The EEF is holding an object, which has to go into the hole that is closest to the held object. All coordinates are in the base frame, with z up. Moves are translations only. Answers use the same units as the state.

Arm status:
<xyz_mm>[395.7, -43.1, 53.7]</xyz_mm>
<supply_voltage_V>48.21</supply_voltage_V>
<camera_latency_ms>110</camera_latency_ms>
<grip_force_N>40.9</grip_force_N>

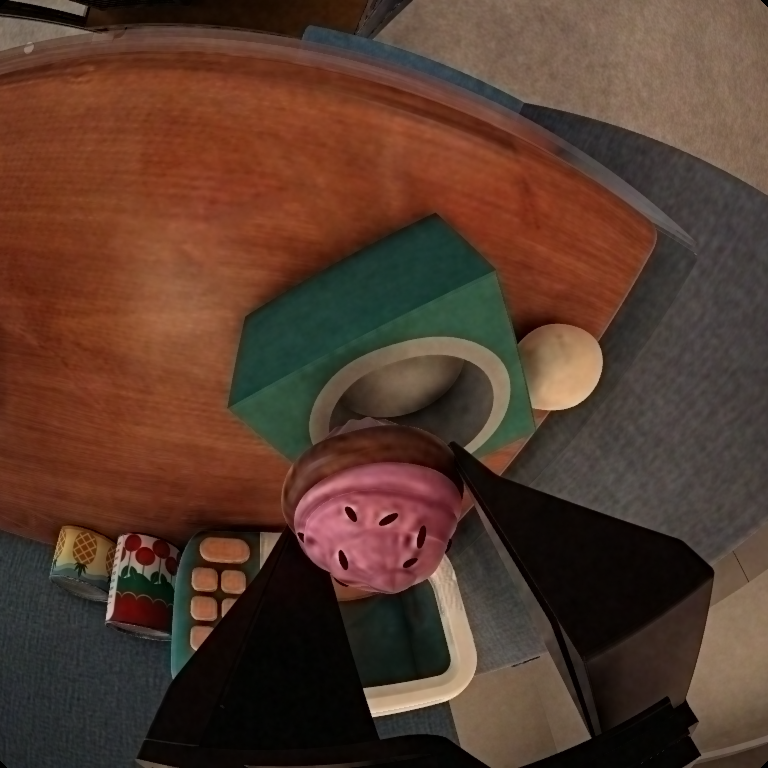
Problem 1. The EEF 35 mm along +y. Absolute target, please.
[395.7, -8.1, 53.7]
